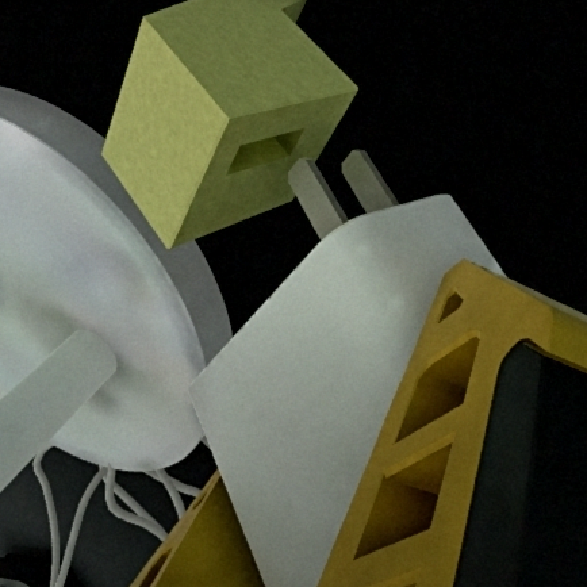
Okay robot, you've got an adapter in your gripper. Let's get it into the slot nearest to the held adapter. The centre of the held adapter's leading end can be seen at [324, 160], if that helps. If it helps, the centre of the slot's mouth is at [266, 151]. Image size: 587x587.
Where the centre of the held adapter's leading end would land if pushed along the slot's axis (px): [300, 133]

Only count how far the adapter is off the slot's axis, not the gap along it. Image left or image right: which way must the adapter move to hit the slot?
Image left

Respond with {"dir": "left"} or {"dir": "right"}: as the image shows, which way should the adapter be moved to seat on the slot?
{"dir": "left"}

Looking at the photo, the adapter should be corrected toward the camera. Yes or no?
Yes

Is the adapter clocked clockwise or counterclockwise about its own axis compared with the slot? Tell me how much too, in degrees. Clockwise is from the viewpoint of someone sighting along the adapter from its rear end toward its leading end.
1° clockwise
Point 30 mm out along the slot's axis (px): [380, 284]
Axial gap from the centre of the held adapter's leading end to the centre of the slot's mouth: 6.9 mm
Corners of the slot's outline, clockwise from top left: [240, 145], [305, 127], [289, 155], [225, 175]
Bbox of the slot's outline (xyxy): [225, 127, 305, 175]

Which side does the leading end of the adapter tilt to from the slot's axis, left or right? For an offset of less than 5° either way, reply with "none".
Right

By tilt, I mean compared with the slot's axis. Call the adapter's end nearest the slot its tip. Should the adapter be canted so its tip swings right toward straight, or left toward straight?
Left
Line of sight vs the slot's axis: 65°
